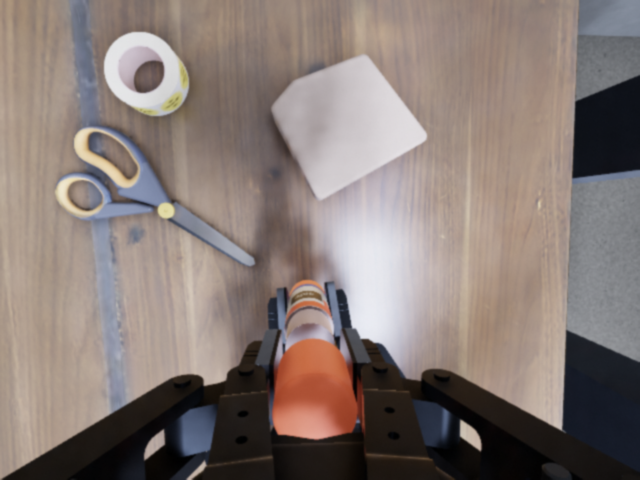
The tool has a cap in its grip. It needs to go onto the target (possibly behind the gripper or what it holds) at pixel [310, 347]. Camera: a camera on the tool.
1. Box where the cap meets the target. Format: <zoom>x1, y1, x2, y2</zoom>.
<zoom>230, 300, 380, 450</zoom>
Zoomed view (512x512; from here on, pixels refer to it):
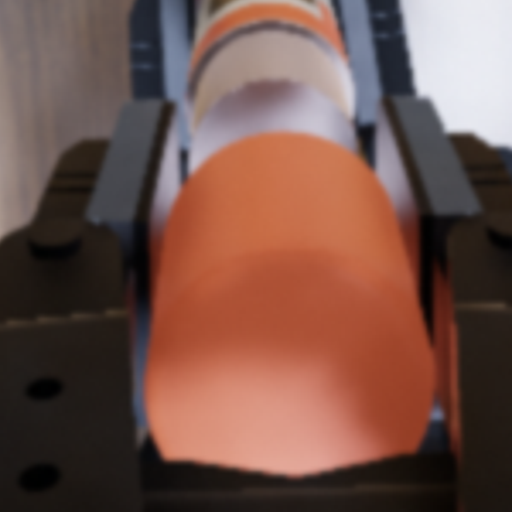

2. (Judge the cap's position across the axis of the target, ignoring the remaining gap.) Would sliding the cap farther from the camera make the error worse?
No

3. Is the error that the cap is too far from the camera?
No

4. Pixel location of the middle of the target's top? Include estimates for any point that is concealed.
(274, 162)

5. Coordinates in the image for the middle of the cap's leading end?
(282, 245)

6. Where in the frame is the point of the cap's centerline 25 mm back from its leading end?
(289, 370)

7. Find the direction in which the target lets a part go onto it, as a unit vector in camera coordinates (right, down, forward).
[-0.05, -0.08, 1.00]

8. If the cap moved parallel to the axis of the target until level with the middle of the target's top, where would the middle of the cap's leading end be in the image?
(276, 150)

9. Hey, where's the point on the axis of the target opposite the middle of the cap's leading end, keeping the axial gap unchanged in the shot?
(279, 259)

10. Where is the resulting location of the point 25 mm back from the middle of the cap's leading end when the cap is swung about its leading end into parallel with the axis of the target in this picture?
(289, 369)
